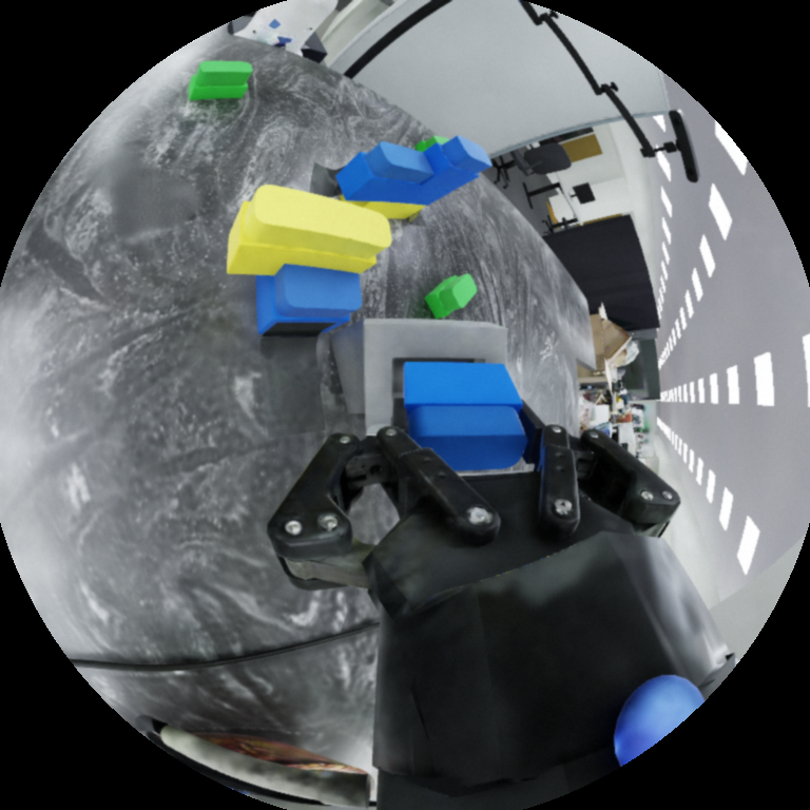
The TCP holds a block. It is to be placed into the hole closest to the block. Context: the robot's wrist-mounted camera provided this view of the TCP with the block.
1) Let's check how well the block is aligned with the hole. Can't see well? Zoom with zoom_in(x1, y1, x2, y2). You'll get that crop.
zoom_in(350, 290, 570, 510)
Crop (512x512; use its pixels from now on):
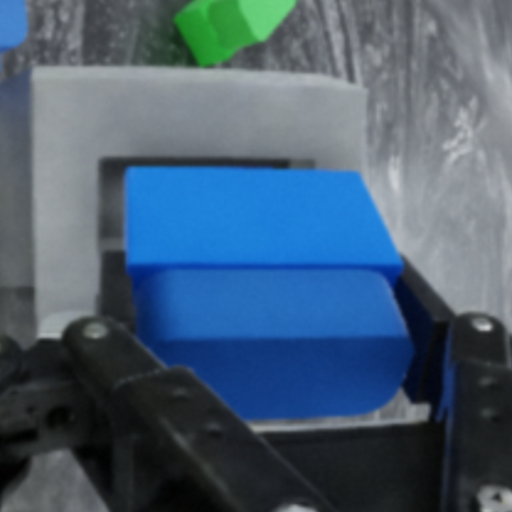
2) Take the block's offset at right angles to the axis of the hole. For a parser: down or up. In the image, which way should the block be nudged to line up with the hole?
down
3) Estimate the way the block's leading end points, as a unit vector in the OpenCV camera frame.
[-0.01, -0.66, 0.75]
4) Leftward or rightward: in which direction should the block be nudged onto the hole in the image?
Leftward
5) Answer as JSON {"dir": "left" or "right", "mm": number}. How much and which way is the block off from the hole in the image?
{"dir": "right", "mm": 6.1}
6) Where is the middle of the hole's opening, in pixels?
(208, 211)
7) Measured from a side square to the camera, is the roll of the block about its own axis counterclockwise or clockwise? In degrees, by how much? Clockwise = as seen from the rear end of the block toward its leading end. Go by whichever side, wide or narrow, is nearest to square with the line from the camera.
17.3° clockwise
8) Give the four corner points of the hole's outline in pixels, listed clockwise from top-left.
(98, 157), (316, 159), (304, 260), (97, 264)
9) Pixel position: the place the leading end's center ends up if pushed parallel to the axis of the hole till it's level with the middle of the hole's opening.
(228, 201)
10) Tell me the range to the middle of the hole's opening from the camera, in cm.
19.8 cm
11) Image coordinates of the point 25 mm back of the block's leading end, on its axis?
(254, 276)
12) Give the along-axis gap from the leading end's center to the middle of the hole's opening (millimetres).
13.0
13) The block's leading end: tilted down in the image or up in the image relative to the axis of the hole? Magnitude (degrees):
18.5° up
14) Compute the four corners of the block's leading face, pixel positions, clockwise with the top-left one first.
(125, 165), (361, 170), (338, 259), (124, 258)
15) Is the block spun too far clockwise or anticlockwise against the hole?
anticlockwise
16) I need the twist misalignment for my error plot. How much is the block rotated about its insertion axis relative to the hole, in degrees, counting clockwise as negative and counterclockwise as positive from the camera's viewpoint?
1.7°
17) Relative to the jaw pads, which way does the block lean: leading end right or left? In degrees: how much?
0.4° left
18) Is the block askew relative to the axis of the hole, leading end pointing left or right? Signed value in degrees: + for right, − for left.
5.1
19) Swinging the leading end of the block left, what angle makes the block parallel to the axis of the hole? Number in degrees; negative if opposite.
5.1
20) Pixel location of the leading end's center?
(240, 215)
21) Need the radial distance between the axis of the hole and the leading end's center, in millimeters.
6.7
